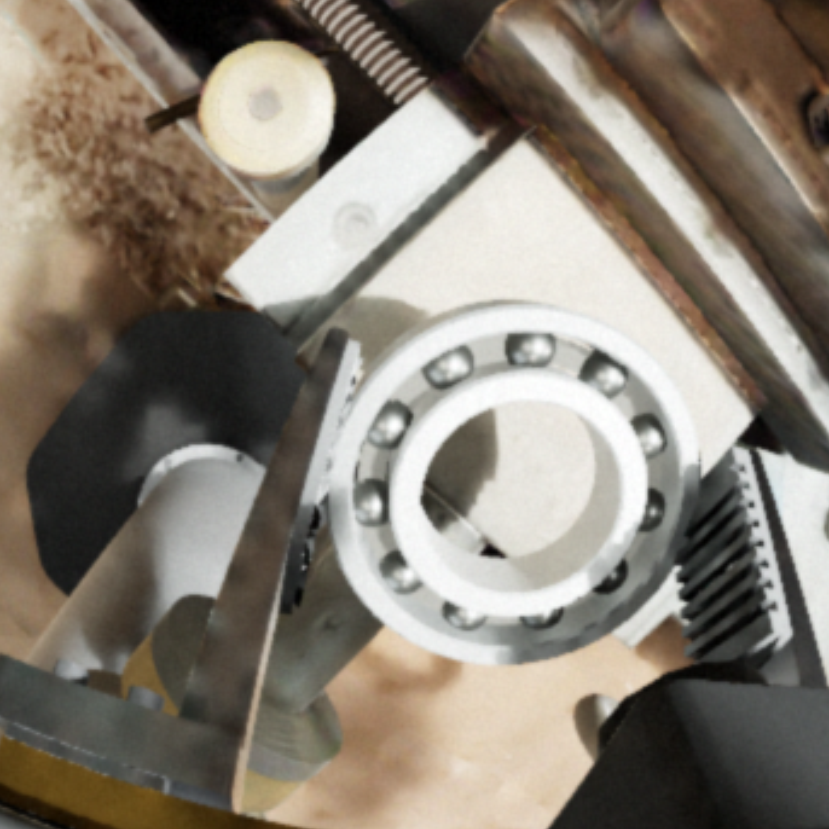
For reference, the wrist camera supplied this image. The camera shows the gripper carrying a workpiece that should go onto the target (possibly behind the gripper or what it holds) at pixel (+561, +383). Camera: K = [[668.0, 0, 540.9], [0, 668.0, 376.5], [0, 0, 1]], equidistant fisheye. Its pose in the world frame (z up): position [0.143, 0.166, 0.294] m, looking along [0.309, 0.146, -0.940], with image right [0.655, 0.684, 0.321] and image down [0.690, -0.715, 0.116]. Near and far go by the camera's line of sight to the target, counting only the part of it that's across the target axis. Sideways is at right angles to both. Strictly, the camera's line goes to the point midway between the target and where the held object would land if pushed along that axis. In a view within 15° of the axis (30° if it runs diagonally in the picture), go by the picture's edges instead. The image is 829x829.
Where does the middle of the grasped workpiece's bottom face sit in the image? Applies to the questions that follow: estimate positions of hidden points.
[507, 474]
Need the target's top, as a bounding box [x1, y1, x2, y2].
[290, 119, 770, 619]
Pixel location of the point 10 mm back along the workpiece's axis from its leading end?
[516, 490]
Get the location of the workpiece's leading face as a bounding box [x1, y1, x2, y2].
[331, 299, 667, 624]
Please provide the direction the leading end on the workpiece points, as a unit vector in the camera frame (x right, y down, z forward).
[-0.23, -0.17, 0.96]
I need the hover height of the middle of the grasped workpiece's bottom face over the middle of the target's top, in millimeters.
54 mm
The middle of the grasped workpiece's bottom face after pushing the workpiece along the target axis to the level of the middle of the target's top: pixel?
[454, 424]
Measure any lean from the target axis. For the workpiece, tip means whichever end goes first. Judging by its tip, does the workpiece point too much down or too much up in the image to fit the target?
up
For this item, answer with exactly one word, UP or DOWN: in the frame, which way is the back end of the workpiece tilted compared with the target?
DOWN
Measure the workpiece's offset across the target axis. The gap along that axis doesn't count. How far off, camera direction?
22 mm too close to the camera.
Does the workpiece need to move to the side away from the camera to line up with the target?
Yes
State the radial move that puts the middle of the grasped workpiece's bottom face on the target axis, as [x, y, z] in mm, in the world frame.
[14.7, 30.0, 0.0]
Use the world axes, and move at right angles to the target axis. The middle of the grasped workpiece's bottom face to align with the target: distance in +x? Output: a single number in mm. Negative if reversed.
15
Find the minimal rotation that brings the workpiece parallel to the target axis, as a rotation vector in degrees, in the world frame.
[-6, 2, 0]
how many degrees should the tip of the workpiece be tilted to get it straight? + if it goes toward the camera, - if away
+3°
